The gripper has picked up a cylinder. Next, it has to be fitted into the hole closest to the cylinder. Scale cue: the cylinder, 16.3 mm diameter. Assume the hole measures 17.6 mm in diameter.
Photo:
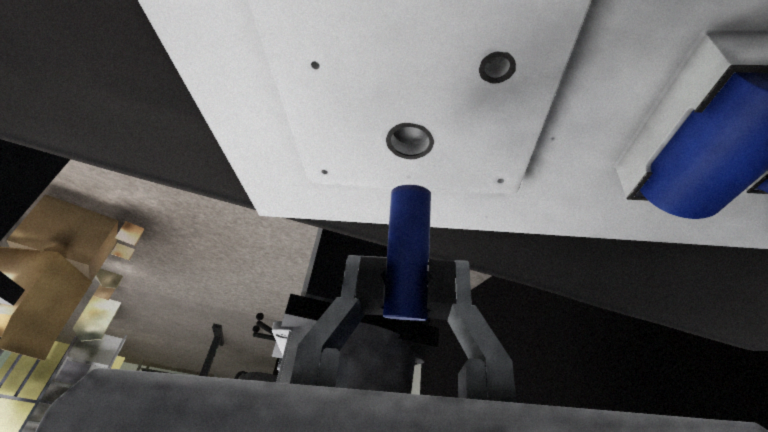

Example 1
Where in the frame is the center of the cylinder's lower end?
x=411, y=192

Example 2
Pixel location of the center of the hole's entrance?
x=409, y=142

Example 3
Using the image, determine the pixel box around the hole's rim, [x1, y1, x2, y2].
[390, 127, 429, 156]

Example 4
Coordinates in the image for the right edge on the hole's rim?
x=429, y=143

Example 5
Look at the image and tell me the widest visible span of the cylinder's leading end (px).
40 px

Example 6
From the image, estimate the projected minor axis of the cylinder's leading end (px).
15 px

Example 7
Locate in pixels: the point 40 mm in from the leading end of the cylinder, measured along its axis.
x=406, y=291

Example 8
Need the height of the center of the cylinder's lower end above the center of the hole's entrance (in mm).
30.7 mm

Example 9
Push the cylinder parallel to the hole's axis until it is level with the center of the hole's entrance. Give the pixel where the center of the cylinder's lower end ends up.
x=415, y=140

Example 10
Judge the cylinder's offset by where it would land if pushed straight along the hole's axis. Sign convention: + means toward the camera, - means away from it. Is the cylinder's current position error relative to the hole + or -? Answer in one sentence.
The error is +.

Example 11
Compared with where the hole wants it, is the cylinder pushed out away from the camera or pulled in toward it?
Pulled in

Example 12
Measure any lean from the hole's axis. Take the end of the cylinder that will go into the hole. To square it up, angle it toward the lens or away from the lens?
Away from the lens
